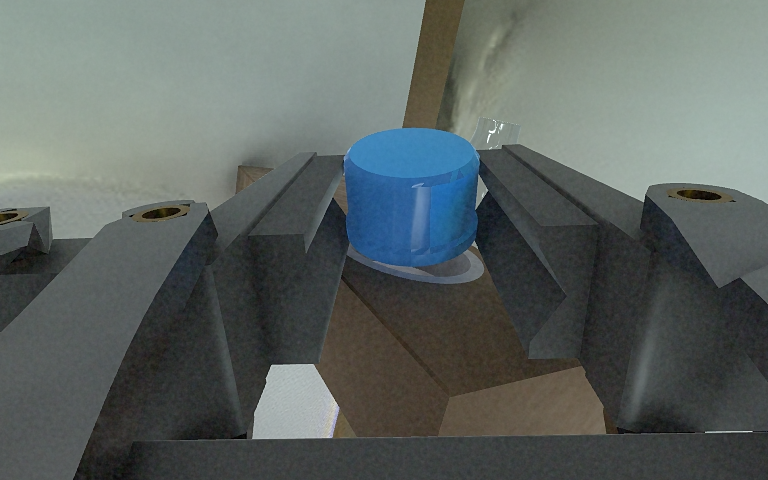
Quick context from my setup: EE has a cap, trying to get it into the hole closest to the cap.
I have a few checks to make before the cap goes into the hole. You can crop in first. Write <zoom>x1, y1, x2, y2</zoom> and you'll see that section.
<zoom>320, 120, 580, 380</zoom>
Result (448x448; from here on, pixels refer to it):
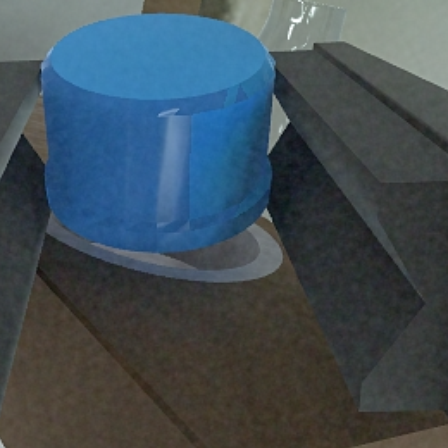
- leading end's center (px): (157, 184)
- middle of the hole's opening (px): (152, 221)
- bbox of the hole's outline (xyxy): [44, 183, 260, 269]
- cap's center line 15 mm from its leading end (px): (156, 91)
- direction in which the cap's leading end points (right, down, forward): [0.04, 0.82, 0.57]
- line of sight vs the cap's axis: 57.1°
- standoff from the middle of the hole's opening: 11 mm
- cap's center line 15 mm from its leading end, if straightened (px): (180, 84)
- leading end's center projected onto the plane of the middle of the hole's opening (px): (140, 251)
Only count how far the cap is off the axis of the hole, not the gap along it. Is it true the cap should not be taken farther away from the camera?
No
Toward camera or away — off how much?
15 mm toward the camera.
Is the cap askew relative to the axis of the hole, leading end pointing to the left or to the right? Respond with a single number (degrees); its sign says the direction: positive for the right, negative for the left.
11.3
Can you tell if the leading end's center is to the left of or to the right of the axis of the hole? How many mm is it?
1 mm left
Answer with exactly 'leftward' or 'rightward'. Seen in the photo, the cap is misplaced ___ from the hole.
leftward
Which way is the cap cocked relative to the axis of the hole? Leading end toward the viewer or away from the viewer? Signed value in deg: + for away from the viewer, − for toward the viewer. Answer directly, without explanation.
17.7
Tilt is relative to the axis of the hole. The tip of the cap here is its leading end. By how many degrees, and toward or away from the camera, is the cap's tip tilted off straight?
17.7 degrees, away from the camera.
